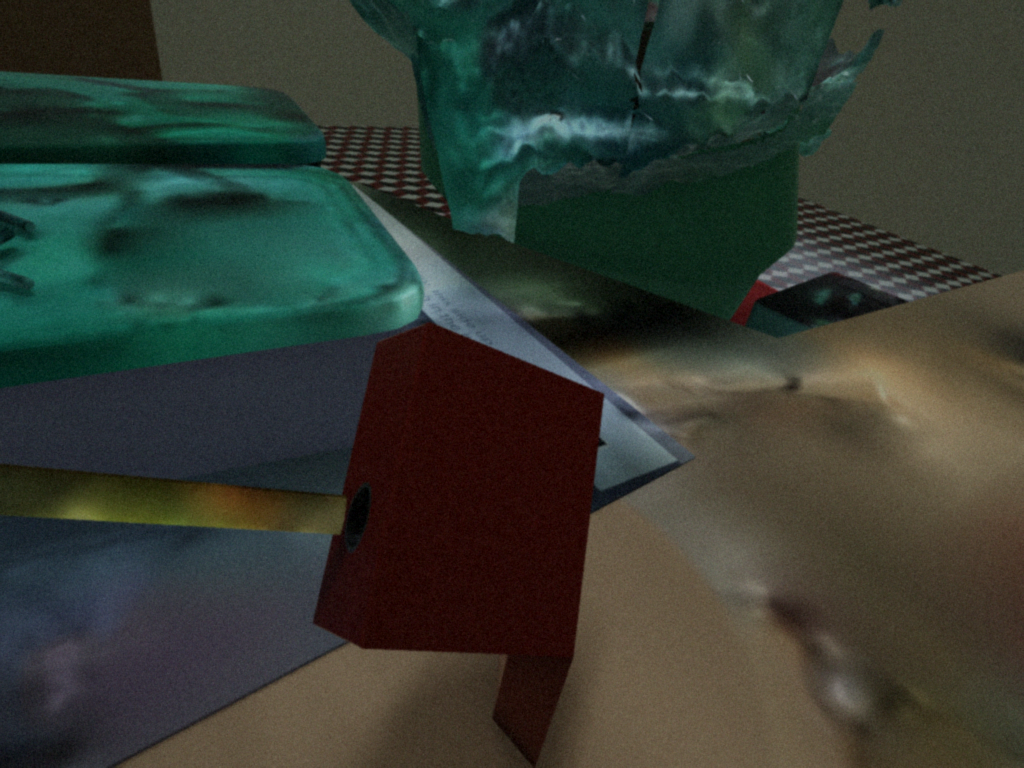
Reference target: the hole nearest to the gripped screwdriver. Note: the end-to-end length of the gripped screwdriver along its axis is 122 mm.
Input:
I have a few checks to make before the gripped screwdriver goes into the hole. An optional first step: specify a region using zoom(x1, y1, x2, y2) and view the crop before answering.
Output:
zoom(160, 380, 390, 610)
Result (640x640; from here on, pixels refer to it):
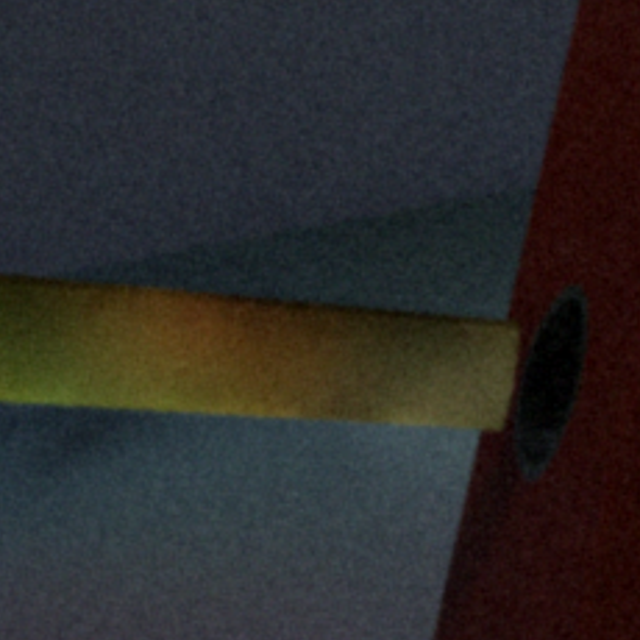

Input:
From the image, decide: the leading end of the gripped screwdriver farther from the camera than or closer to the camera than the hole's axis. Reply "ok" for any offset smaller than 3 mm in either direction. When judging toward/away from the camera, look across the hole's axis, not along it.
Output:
ok

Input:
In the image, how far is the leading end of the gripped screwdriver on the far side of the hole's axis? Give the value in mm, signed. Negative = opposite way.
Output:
0.5

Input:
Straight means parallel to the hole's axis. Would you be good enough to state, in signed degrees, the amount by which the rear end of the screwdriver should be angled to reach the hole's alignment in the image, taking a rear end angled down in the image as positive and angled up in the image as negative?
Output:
-5°

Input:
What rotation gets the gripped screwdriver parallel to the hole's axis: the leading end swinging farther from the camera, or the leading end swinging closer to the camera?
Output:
farther

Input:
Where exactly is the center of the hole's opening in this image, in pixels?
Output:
[549, 381]

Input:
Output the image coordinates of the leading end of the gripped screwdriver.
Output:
[514, 375]

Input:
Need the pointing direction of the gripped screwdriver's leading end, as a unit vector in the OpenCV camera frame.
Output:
[0.81, 0.20, 0.55]

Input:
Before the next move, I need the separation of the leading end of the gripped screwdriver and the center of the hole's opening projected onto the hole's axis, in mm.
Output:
2.1 mm

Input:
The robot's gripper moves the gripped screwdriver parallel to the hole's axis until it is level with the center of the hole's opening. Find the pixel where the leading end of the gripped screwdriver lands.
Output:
[546, 381]

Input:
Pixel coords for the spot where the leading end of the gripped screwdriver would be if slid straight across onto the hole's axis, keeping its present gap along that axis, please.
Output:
[517, 375]

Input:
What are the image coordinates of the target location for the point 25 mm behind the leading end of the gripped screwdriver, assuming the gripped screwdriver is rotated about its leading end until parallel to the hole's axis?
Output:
[68, 297]

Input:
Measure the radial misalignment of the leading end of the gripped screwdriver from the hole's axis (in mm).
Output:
0.5 mm
